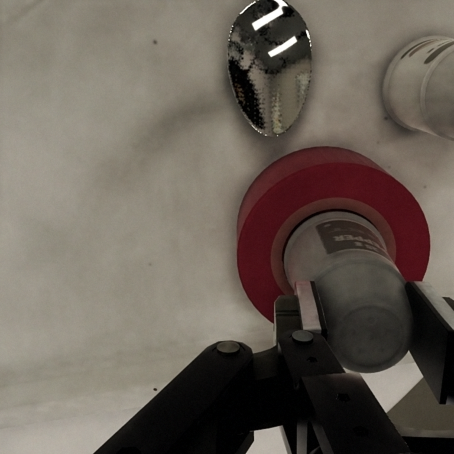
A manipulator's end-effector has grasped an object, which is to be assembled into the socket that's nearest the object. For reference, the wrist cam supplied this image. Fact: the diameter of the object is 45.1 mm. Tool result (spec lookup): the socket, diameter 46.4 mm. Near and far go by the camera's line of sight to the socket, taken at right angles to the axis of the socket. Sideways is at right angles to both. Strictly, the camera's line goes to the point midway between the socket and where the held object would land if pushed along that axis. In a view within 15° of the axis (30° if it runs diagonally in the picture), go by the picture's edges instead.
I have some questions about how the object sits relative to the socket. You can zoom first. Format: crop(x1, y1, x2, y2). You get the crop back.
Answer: crop(194, 160, 454, 420)
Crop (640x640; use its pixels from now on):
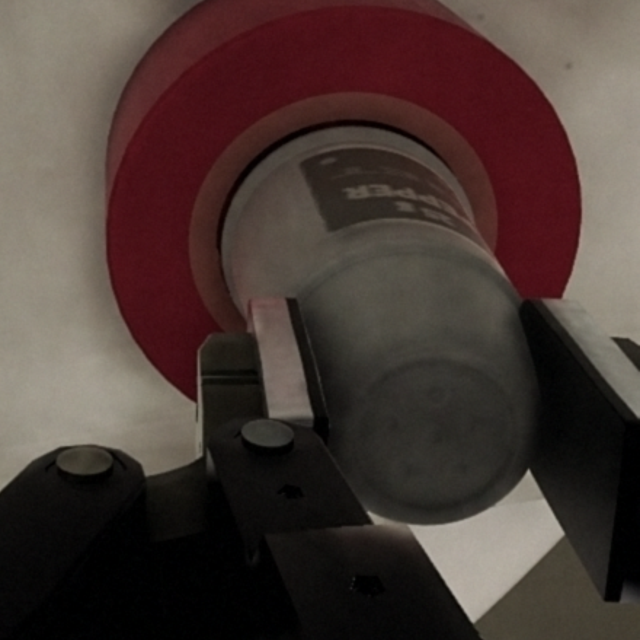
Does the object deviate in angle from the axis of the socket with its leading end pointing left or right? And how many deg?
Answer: 0 degrees
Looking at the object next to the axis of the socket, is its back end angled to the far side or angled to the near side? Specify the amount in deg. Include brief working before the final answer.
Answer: Leading end at (346, 246)
50 mm back along its center line: (398, 359)
If it were straight, that would be at (413, 389)
The difference has a component of 32.4 px to the near side
At about 6.18 px/mm, that's 32.4 / 6.18 = 5.2 mm
Its back end leans asin(5.2 / 50) = 6° that way, so its leading end points to the far side
So: 6 degrees to the near side
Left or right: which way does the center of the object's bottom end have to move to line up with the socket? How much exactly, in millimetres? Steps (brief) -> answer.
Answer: Leading end at (346, 246), socket at (342, 239)
Gap along the axis ≈ 3.4 mm
Pushed straight in, it lands at (342, 239)
Its miss has a component of 0.9 px right
Scale that way ≈ 5.52 px/mm
Offset = 0.9 / 5.52 = 0.2 mm
So: 0.2 mm left
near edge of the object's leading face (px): (295, 137)
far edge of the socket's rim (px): (389, 340)
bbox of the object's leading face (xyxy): [222, 125, 473, 361]
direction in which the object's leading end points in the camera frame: [0.07, -0.25, 0.97]
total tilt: 6 degrees
